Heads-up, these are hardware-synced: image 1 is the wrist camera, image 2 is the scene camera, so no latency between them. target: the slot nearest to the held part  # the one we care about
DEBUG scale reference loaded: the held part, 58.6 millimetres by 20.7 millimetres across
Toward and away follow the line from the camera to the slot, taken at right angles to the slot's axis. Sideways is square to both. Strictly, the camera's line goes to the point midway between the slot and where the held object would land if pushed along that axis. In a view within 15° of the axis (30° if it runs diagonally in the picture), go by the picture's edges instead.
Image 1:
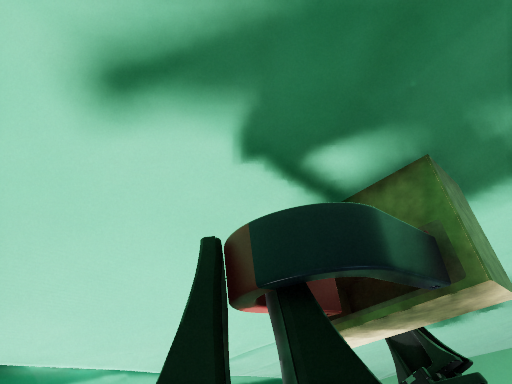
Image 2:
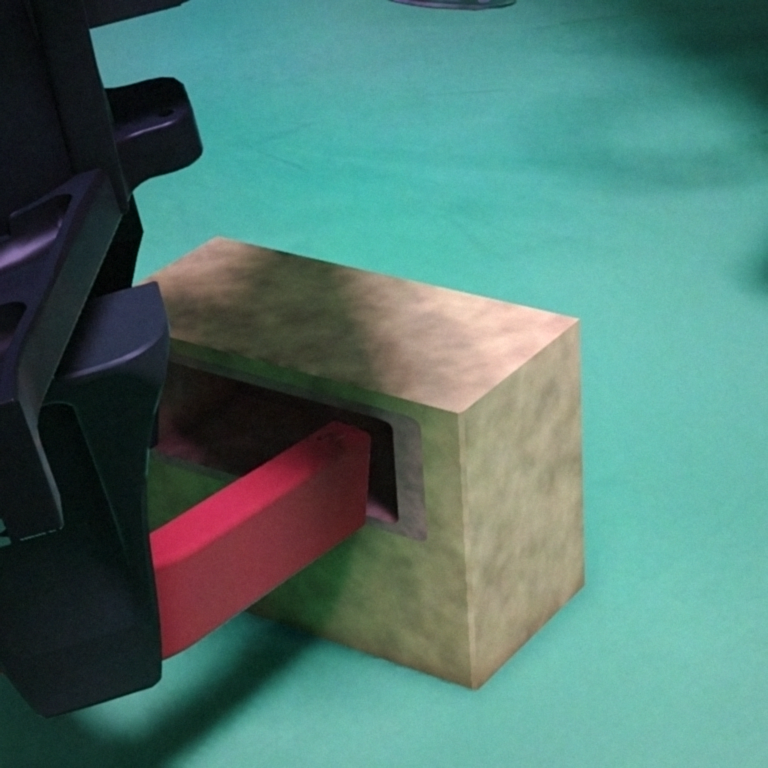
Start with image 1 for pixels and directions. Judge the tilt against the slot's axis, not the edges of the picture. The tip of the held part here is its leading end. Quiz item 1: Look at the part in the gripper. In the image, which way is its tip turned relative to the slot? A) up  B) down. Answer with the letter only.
A
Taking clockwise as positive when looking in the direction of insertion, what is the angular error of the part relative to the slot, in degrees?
5°
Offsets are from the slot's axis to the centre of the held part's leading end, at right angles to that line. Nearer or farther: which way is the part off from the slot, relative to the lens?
Nearer
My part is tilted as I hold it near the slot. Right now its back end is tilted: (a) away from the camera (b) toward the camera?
b
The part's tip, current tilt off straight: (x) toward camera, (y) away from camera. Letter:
y
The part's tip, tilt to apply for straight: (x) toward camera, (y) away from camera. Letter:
x
